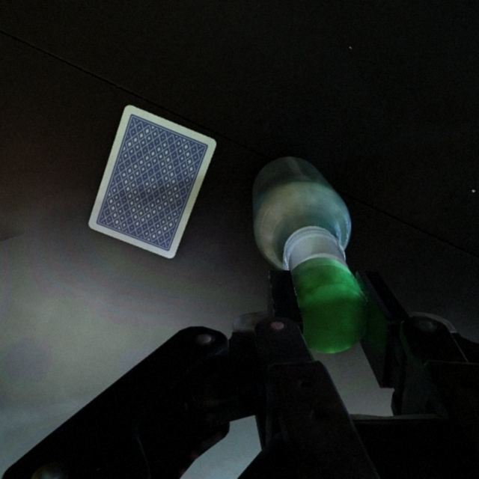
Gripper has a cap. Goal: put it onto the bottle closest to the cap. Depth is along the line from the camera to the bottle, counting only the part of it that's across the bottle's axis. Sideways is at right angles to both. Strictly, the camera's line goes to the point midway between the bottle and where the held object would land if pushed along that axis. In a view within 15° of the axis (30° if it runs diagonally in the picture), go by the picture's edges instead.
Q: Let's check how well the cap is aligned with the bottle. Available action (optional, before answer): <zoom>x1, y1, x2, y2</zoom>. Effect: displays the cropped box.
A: <zoom>260, 240, 370, 350</zoom>
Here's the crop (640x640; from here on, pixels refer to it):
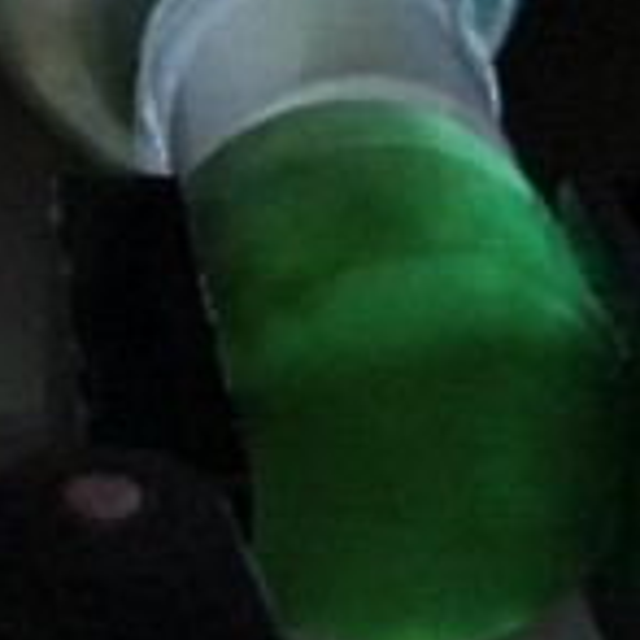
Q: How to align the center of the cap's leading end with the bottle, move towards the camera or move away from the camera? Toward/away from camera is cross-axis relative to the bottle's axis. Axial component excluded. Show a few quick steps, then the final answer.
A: Leading end at (346, 286), bottle at (361, 236)
Gap along the axis ≈ 1.0 mm
Pushed straight on, it lands at (344, 280)
Its miss has a component of 36.2 px away from the camera
Scale that way ≈ 15.07 px/mm
Offset = 36.2 / 15.07 = 2.4 mm
So: Towards
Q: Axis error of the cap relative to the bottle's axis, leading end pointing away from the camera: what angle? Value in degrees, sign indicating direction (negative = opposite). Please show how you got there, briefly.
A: If it were straight, the cap would be seen about 24° from end-on
It's seen about 27° from end-on
Its tail end leans 27 - 24 = 3° away from the camera, so its leading end points towards the camera
So: -3
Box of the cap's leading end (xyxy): [143, 97, 550, 467]
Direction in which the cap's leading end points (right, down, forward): [-0.01, -0.33, 0.94]
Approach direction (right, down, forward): [0.02, -0.29, 0.96]
